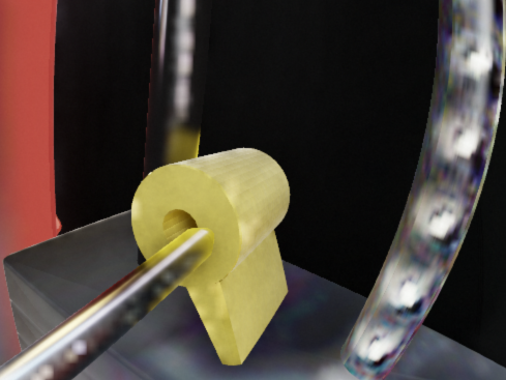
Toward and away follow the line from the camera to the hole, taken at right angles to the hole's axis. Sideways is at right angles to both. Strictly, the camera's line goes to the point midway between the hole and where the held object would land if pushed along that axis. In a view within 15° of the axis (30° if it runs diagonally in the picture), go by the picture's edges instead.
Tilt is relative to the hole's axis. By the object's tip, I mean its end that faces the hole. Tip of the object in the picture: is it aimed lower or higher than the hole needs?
higher
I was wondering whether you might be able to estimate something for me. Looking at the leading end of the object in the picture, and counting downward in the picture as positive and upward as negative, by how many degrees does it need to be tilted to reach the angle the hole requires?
+4°
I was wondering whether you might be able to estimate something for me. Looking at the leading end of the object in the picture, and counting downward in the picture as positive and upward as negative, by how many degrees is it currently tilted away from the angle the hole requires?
-4°
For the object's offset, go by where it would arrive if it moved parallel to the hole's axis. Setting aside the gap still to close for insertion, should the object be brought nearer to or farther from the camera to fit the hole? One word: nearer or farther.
farther
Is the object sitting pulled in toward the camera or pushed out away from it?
Pulled in toward the camera, 7.2 mm.
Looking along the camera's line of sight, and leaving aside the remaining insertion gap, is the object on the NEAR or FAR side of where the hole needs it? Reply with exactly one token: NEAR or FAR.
NEAR
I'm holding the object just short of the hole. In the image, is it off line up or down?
down
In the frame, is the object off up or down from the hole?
down
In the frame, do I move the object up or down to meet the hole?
up
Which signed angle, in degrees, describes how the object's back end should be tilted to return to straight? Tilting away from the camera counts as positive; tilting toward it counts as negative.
-3°
